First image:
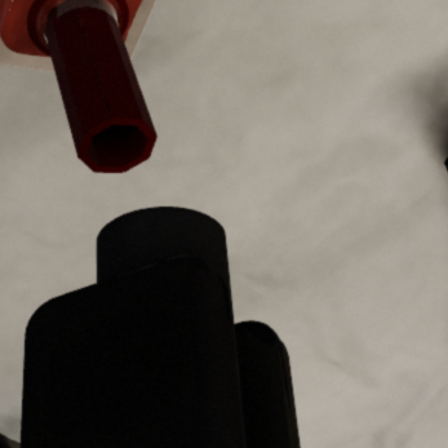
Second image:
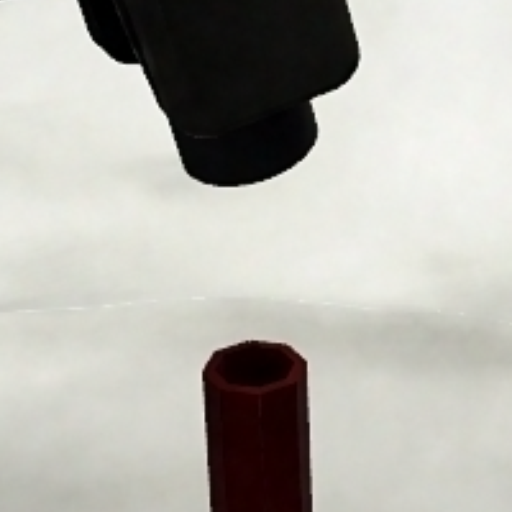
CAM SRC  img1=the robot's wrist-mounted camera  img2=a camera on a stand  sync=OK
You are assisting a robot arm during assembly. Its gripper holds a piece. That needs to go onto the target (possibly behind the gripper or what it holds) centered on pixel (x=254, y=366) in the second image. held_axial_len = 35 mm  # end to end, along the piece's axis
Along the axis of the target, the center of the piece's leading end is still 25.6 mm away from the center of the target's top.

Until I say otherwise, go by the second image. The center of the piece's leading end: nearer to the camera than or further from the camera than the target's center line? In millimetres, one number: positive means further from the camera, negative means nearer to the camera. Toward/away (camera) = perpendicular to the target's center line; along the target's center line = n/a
8
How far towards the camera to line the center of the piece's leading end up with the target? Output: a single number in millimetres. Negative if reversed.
8
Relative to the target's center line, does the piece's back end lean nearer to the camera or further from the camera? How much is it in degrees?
Nearer, 7 degrees
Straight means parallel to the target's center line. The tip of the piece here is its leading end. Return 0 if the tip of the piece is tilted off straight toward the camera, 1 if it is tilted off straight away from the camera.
1
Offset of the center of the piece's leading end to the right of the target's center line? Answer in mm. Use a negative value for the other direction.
1
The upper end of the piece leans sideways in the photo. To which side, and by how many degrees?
Left, 12°
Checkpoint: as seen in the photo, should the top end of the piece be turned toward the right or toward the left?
right
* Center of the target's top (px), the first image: (117, 146)
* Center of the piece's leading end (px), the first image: (161, 239)
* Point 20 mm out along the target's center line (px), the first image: (148, 245)
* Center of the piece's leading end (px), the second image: (250, 146)
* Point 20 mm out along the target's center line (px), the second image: (247, 219)
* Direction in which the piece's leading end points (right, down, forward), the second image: [0.20, 0.82, 0.53]
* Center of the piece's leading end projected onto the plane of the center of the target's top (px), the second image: (259, 331)
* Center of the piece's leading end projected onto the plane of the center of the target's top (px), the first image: (118, 107)
